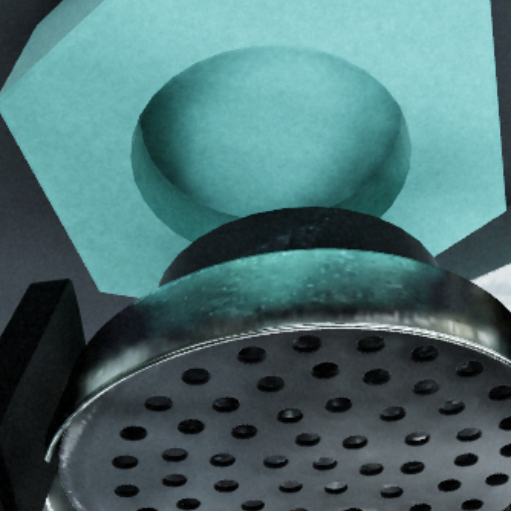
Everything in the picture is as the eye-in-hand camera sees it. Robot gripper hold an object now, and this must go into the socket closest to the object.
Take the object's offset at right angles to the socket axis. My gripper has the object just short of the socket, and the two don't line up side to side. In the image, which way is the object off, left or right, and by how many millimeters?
Right, 5.0 mm

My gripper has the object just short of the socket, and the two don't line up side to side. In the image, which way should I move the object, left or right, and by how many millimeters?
Left, 5.0 mm

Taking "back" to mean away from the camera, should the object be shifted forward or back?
forward

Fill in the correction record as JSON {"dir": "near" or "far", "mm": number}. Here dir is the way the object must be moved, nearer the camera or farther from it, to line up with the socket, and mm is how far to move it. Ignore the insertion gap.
{"dir": "near", "mm": 14.4}

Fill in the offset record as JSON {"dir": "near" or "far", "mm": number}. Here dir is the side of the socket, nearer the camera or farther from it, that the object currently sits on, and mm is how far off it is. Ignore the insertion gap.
{"dir": "far", "mm": 14.4}
